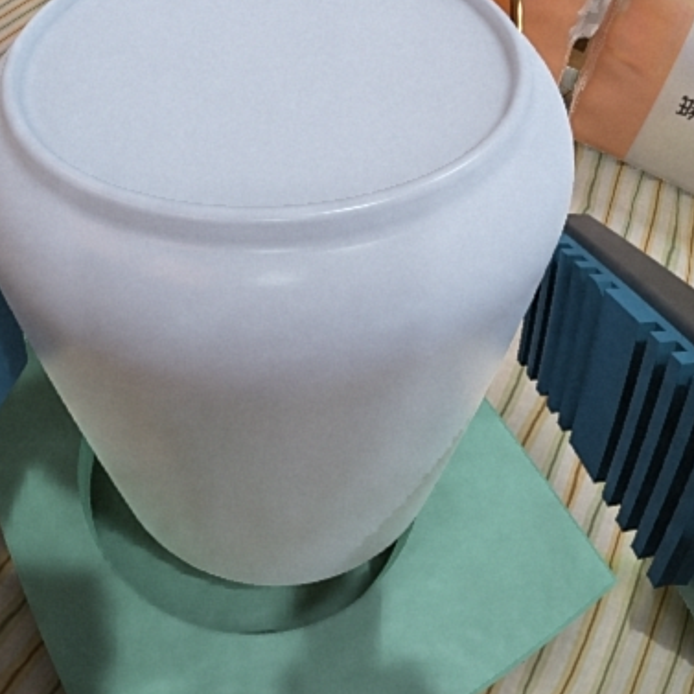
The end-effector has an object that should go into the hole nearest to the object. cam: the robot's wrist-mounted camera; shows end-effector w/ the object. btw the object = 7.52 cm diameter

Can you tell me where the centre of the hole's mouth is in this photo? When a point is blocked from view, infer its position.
[250, 462]
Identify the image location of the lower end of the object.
[276, 422]
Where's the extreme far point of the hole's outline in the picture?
[271, 319]
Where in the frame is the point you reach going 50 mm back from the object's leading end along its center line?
[272, 289]
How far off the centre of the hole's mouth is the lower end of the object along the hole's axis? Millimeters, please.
4 mm
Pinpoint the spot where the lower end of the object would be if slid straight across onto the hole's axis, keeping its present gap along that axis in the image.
[251, 456]
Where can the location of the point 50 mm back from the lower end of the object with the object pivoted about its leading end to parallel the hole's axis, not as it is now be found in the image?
[297, 293]
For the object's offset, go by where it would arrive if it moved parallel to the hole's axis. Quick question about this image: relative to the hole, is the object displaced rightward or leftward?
It's displaced rightward.
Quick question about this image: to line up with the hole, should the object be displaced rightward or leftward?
It should be displaced leftward.
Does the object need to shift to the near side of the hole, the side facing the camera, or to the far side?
near
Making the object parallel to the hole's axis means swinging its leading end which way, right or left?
Left
